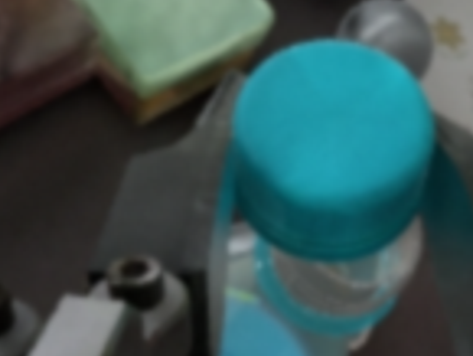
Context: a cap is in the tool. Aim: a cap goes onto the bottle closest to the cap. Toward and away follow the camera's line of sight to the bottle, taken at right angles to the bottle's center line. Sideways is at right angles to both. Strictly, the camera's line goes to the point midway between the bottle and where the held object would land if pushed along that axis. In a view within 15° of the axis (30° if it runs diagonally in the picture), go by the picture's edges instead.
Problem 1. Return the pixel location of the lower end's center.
x=327, y=173
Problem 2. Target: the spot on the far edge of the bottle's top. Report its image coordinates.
x=392, y=180
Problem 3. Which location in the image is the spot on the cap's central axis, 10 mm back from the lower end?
x=332, y=141
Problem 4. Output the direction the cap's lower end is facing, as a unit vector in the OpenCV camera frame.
[-0.02, 0.52, 0.85]
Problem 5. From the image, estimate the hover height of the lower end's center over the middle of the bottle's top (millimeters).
8
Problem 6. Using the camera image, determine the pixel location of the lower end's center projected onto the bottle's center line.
x=376, y=205
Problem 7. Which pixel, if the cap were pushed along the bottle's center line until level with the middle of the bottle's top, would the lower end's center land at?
x=312, y=195
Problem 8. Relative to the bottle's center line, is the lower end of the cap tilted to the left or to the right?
right
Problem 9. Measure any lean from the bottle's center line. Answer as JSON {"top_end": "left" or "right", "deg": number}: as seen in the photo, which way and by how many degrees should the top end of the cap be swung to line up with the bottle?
{"top_end": "right", "deg": 12}
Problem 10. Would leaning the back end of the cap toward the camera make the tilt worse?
Yes
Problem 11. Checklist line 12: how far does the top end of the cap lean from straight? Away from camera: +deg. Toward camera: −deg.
-9°
